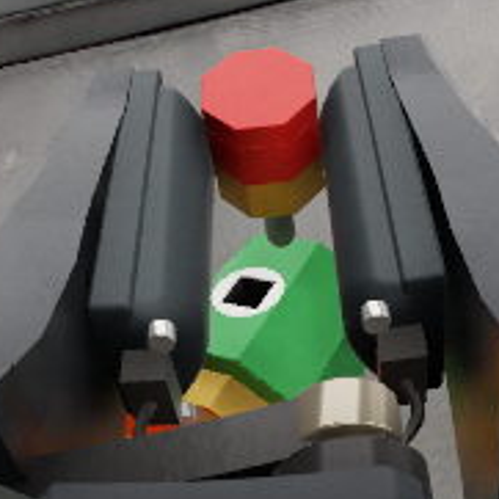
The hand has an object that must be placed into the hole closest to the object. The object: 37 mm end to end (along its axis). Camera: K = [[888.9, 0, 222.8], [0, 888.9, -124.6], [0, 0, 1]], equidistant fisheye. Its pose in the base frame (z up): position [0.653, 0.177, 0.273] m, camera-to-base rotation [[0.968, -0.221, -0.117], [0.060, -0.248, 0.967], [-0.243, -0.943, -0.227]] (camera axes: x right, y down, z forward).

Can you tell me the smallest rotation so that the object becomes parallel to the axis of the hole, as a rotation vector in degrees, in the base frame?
[-16, -7, 0]
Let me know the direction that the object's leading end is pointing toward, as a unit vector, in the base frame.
[-0.11, 0.28, -0.95]
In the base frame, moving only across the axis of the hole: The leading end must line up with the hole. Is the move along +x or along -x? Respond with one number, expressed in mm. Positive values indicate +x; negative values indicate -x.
-8
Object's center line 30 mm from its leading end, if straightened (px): (239, 89)
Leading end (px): (281, 240)
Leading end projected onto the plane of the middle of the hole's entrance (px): (294, 282)
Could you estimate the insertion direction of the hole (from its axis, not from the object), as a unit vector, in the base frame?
[0.00, 0.00, -1.00]
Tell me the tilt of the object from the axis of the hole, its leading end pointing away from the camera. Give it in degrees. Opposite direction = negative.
+17
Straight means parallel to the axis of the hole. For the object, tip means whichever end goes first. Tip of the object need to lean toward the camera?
Yes
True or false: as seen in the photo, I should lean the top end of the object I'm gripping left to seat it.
True
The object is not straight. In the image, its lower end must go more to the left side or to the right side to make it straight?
right
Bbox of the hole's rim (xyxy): [222, 276, 273, 307]
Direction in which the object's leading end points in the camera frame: [0.14, 0.86, 0.50]
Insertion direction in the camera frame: [0.24, 0.94, 0.23]
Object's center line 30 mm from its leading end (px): (262, 120)
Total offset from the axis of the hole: 8 mm
